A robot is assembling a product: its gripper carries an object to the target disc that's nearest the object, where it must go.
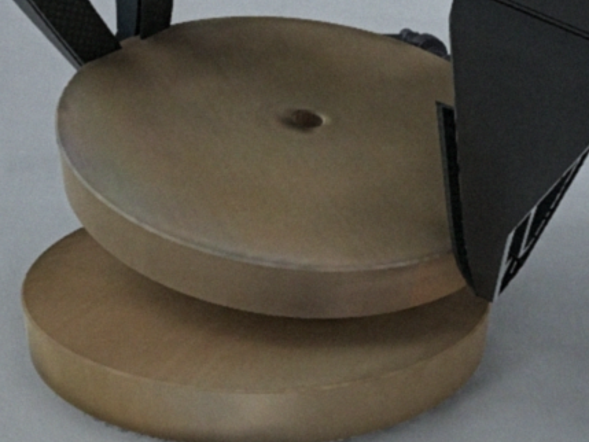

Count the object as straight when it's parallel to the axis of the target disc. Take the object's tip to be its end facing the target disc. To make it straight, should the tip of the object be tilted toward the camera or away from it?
The tip should be tilted 15.9° toward the camera.
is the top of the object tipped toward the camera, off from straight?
yes
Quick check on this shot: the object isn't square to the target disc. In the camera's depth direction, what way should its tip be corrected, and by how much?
Toward the camera, 15.9°
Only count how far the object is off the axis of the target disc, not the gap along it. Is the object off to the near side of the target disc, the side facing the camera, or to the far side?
far
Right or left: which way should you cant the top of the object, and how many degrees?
Left, 2.5 degrees
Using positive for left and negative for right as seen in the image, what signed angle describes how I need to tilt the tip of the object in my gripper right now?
-2.5°
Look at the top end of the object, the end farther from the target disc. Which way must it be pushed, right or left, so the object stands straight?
Left
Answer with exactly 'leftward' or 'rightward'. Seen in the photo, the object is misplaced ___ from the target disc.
rightward
